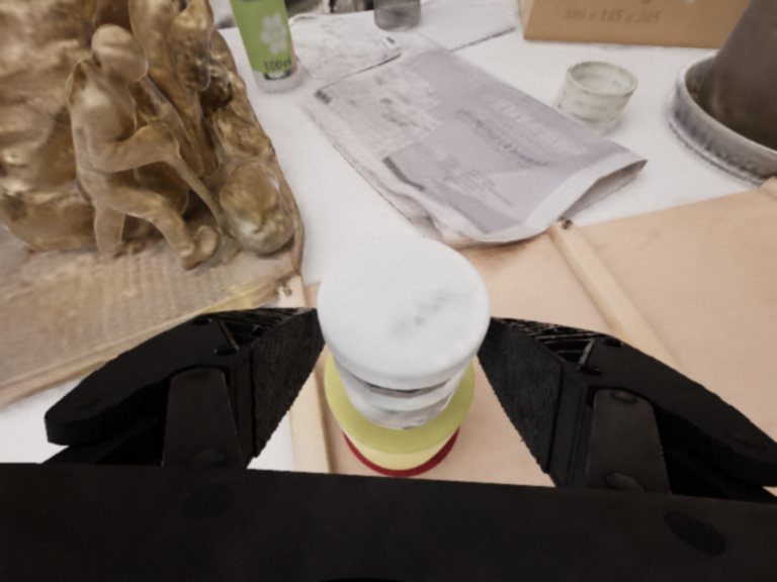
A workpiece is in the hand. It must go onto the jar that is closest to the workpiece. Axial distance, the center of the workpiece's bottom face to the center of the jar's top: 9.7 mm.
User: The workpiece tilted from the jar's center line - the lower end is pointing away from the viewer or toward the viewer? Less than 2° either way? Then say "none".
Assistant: toward
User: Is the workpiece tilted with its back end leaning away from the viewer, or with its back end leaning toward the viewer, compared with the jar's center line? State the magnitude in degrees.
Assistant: away, 6°
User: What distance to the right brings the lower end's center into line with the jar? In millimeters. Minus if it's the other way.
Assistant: 0.2
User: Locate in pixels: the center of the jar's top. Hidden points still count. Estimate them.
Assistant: (402, 324)
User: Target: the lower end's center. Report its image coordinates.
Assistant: (402, 311)
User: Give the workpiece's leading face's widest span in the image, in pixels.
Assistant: 165 px
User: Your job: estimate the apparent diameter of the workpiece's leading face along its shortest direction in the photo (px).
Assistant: 137 px
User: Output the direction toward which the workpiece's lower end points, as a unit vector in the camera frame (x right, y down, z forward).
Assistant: [-0.02, 0.61, 0.79]
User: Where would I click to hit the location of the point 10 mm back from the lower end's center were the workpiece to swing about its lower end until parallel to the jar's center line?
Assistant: (403, 296)
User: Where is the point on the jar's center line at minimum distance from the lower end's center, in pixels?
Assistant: (402, 313)
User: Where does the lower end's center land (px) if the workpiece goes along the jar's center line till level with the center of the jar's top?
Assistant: (401, 323)
